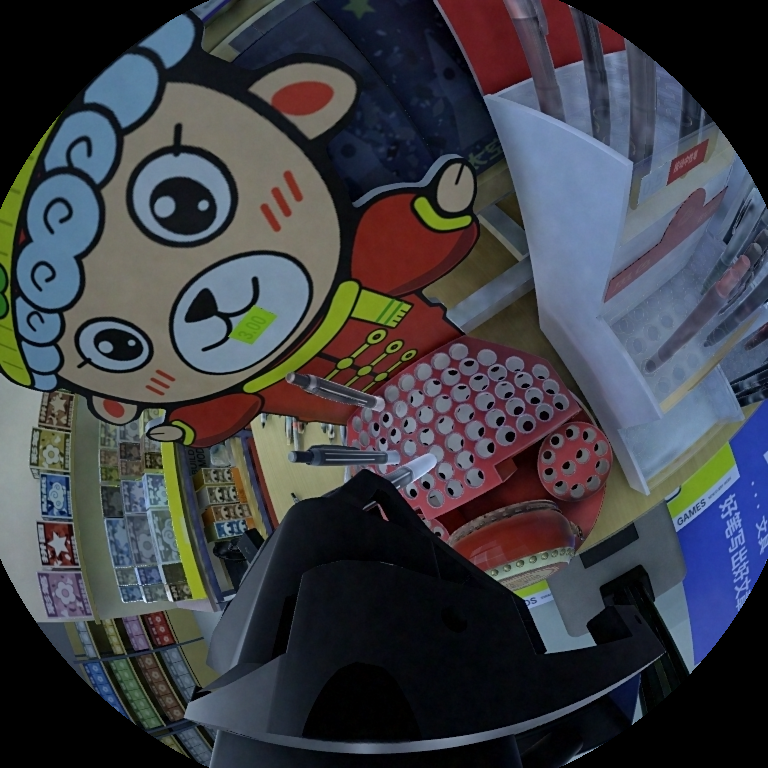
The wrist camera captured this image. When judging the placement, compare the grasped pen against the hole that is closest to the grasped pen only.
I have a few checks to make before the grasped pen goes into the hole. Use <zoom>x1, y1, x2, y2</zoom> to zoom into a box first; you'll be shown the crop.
<zoom>380, 410, 480, 510</zoom>
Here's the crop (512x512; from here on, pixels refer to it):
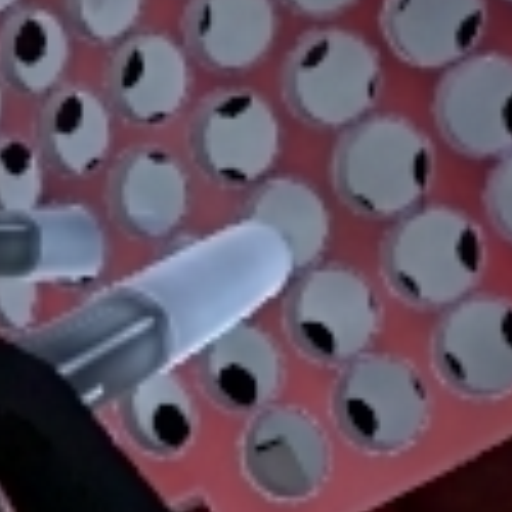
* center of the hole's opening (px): [282, 224]
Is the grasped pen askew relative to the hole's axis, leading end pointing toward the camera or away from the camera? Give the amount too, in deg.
3° away
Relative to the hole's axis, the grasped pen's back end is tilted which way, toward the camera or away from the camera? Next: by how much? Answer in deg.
3° toward
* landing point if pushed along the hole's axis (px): [288, 241]
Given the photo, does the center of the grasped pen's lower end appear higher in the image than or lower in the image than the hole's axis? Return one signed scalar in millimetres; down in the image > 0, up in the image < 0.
2.4
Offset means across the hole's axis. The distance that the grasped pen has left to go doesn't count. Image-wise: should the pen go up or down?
Up
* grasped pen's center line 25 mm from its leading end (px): [225, 277]
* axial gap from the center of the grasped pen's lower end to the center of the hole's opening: 2.6 mm
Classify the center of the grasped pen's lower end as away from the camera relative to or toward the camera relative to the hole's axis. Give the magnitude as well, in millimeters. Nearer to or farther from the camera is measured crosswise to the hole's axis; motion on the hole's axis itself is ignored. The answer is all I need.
0.6 mm toward
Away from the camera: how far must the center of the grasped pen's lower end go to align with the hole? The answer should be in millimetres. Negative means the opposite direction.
0.6
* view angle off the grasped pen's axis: 19°
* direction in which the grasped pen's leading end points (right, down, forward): [0.44, 0.06, 0.89]
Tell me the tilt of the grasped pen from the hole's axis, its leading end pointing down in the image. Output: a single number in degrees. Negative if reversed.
-7
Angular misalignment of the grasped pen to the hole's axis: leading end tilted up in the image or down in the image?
up
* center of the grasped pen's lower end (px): [282, 242]
